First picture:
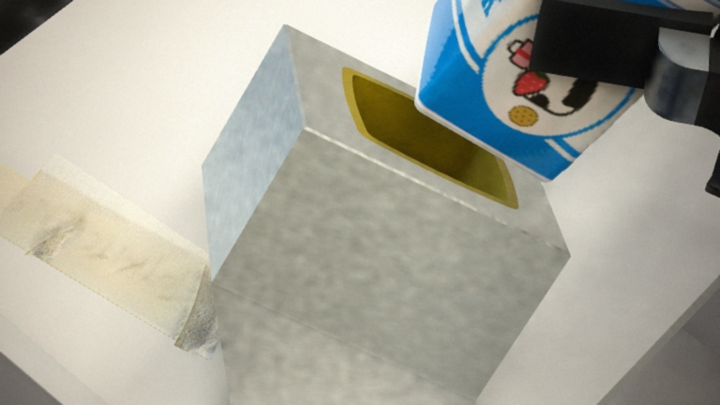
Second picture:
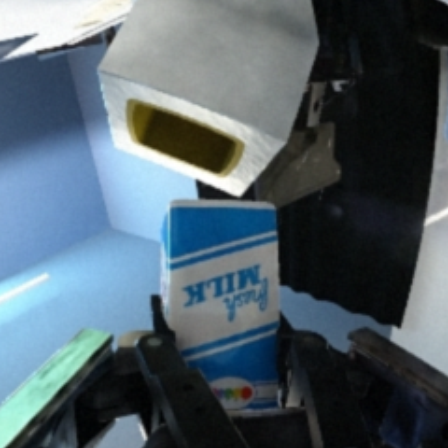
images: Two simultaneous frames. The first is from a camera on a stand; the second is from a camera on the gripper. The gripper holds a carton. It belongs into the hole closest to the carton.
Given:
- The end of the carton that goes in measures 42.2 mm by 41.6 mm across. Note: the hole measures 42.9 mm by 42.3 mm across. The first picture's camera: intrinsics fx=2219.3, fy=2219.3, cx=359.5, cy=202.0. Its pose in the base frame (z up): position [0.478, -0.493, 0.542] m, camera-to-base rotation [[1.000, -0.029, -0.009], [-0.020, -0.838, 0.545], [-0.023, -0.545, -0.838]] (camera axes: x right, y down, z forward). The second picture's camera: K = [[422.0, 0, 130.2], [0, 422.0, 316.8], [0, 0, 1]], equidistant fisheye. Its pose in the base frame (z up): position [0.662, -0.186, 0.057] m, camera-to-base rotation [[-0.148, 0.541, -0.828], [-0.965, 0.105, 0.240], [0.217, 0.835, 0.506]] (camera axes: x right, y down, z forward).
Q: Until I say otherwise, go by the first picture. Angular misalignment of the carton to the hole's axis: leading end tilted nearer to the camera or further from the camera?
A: Further
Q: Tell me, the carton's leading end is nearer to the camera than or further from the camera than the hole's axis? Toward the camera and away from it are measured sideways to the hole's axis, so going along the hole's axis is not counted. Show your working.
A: The first picture: leading end at [487, 96], hole at [429, 136]
The second picture: leading end at [213, 213], hole at [181, 141]
Let g be the gap along the axis, d the offset away from the first picture's camera, and s the offset to the right in the first picture
s ≈ 7.1 mm
In the first picture it looks 15.5 mm out along the axis: 0.95 g + 0.3 d = 15.5
In the second picture it looks 22.2 mm across the axis (right is positive): -0.97 d + 0.26 s = 22.2
Solving: g = 22.9 mm, d = -21.0 mm
Answer: Nearer
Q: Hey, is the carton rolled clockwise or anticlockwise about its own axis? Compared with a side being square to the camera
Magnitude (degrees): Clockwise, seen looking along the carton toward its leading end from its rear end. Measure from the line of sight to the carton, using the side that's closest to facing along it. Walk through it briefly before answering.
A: Across its leading end, its midline runs from [419, 57] to [554, 135]
Square to the camera, that would run from [429, 39] to [546, 153]
So it's rolled about 23° anticlockwise
Answer: 23° anticlockwise
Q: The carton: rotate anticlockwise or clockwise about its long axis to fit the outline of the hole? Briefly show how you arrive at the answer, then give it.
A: Across its leading end, its midline runs from [419, 57] to [554, 135]
Matched to the hole, that would run from [419, 58] to [554, 133]
So it's rolled about 2° clockwise
Answer: Anticlockwise
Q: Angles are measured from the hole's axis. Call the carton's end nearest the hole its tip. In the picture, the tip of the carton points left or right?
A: left
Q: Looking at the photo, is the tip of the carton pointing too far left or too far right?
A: It's pointing too far left.
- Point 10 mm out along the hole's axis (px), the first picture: [449, 104]
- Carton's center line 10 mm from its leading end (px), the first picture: [511, 72]
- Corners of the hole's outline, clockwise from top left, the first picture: [347, 68], [488, 137], [514, 207], [364, 135]
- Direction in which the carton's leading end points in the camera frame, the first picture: [-0.53, 0.55, 0.65]
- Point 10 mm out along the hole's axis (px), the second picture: [172, 162]
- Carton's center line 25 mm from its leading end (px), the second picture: [215, 276]
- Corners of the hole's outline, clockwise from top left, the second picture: [130, 99], [242, 142], [221, 177], [134, 142]
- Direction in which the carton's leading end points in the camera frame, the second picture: [0.00, -1.00, 0.01]
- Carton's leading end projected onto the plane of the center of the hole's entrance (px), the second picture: [233, 163]
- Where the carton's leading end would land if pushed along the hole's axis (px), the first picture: [439, 173]
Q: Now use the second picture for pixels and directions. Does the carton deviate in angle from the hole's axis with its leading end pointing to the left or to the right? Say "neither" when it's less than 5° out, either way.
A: Left
